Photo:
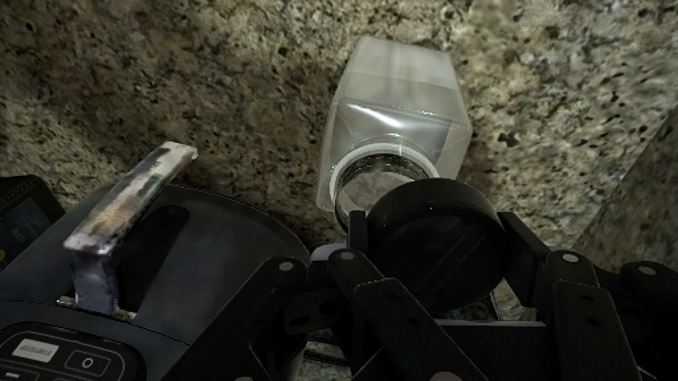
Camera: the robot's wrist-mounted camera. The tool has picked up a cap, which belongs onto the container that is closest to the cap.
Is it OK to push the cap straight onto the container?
Not yet. Swing the cap's tail end 6° left and 2° to the far side, pivoting on its leading end. Shift the cap 19.9 mm left and 4.1 mm to the far side. Then guide it straight on.
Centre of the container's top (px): (383, 212)
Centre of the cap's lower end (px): (428, 233)
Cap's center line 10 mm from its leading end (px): (432, 249)
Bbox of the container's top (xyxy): [332, 168, 436, 250]
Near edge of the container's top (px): (381, 168)
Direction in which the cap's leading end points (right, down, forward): [0.04, -0.54, 0.84]
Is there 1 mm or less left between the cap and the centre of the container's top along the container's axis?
No
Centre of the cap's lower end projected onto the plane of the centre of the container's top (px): (427, 206)
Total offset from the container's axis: 20.3 mm
